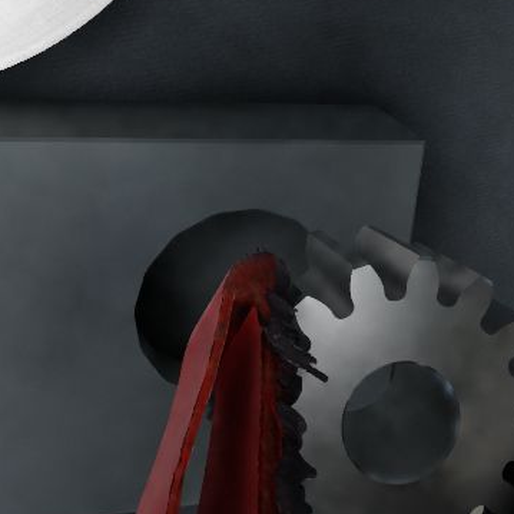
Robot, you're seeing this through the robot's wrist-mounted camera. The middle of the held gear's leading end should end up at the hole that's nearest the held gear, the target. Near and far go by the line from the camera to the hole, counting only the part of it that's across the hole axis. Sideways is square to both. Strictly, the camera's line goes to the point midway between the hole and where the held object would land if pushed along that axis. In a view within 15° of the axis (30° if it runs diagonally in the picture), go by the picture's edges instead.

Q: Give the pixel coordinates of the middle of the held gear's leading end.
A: [348, 361]

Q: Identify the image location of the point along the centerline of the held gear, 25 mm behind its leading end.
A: [400, 421]

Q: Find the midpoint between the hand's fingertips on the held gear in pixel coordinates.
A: [384, 355]

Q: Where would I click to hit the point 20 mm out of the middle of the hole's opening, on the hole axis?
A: [264, 353]

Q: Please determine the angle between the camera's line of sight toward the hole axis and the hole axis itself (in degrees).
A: 32°

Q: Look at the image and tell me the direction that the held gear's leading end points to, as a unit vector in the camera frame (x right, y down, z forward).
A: [-0.21, -0.04, 0.98]

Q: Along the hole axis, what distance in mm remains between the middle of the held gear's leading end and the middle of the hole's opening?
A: 54 mm

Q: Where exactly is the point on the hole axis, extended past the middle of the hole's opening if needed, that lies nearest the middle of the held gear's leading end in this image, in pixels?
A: [323, 463]

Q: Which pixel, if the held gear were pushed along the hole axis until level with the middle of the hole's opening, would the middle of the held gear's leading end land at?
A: [255, 227]

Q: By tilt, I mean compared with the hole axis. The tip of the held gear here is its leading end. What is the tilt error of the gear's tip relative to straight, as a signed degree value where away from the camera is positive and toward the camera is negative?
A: +15°

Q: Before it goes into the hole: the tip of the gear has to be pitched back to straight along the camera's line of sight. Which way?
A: Toward the lens

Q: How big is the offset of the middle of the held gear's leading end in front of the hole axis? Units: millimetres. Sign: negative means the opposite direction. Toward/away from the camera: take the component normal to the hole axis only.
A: 14

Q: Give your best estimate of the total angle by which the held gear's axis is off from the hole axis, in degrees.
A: 15°
